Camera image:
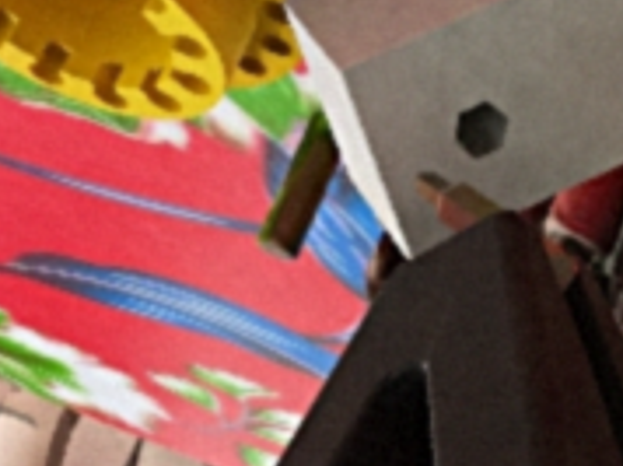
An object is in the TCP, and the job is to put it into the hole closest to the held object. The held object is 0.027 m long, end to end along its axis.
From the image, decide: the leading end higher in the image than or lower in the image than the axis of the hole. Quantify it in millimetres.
Lower, 2.1 mm
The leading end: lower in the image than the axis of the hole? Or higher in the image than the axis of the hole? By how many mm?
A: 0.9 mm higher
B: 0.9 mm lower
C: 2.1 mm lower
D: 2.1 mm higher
C
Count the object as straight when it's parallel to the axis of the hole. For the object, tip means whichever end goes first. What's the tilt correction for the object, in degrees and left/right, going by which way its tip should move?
6° right
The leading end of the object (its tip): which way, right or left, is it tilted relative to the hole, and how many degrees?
Left, 6°
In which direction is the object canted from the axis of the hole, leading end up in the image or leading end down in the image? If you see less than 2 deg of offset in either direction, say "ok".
Down
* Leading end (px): (419, 178)
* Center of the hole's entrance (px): (481, 130)
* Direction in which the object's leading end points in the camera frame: [-0.39, -0.21, 0.90]
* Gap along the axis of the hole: 4.7 mm
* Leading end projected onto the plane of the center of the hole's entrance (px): (404, 159)
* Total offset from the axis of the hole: 7.9 mm
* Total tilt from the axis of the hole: 8 deg
